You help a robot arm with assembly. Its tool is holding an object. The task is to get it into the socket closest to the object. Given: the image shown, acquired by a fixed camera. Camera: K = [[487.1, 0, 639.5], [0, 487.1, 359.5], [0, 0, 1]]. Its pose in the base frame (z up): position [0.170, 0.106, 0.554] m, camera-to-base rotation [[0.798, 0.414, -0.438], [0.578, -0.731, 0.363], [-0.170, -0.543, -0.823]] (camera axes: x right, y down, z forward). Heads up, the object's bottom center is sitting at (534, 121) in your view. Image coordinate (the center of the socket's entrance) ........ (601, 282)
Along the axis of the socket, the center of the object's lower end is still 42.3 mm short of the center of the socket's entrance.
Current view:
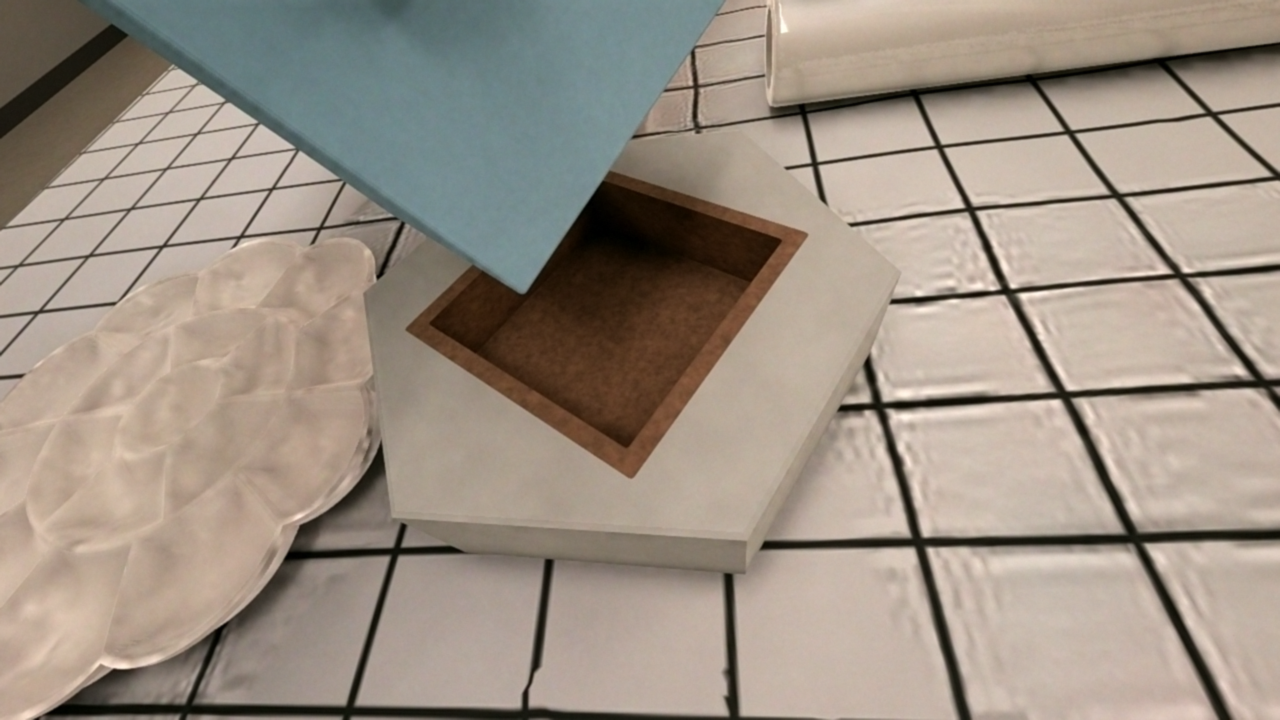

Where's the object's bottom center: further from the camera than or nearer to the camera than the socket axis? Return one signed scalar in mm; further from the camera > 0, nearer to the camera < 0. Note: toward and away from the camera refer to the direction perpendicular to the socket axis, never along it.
13.7

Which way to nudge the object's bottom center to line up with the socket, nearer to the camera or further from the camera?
Nearer

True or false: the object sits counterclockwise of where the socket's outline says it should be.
False.

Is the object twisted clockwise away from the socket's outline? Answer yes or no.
Yes
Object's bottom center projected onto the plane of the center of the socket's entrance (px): (583, 254)

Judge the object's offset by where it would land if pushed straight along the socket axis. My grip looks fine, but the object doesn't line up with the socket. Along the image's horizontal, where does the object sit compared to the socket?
To the left of it.

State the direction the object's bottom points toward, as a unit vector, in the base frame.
[0.23, 0.29, -0.93]
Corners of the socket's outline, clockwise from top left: (427, 323), (584, 173), (783, 239), (628, 449)
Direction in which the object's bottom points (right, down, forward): [0.51, 0.39, 0.77]
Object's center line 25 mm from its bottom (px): (444, 20)
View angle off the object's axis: 66°

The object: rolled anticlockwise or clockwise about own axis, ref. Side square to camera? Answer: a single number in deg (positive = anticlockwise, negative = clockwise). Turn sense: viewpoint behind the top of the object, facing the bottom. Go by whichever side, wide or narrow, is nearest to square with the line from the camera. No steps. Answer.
19

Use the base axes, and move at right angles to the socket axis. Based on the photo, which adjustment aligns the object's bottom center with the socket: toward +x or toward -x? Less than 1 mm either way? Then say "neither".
+x
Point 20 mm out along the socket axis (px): (583, 228)
